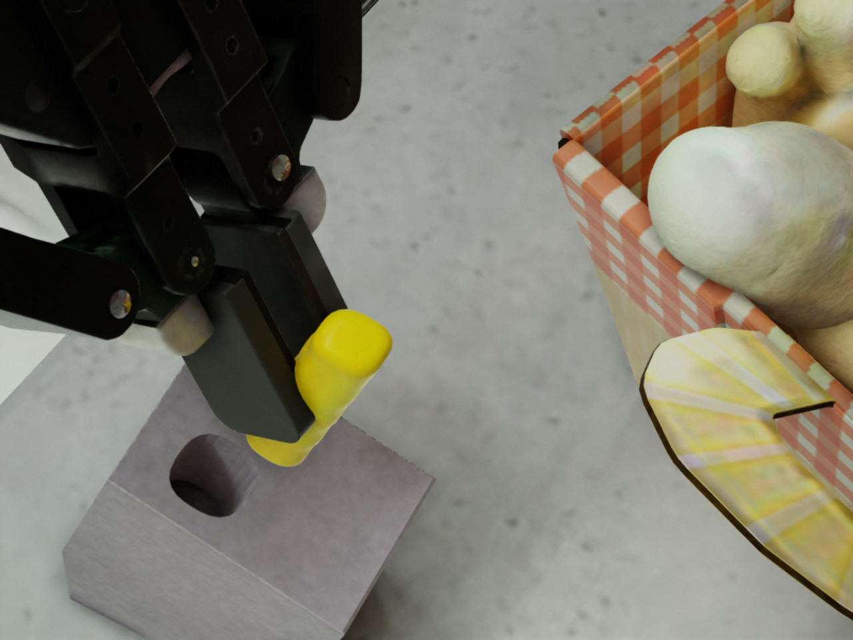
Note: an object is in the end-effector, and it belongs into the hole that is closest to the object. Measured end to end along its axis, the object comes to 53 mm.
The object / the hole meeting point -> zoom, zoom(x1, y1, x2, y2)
zoom(120, 340, 400, 620)
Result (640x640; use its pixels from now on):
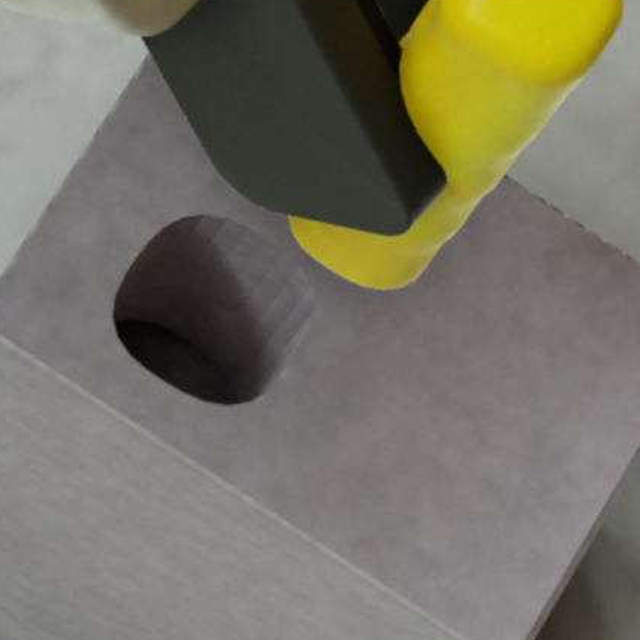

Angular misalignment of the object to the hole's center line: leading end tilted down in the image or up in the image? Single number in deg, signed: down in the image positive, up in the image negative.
-1

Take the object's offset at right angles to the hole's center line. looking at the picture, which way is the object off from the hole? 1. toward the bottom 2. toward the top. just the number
1

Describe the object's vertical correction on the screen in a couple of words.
Move it up

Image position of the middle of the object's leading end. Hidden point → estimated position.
(363, 223)

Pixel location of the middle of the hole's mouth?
(215, 310)

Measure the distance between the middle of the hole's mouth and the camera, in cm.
57.1 cm

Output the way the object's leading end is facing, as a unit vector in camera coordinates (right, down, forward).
[-0.30, 0.37, 0.88]

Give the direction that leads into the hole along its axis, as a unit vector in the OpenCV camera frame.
[-0.31, 0.38, 0.87]

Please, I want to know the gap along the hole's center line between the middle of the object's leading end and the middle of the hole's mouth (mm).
26 mm

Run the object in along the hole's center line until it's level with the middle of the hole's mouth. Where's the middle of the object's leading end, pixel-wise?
(284, 327)
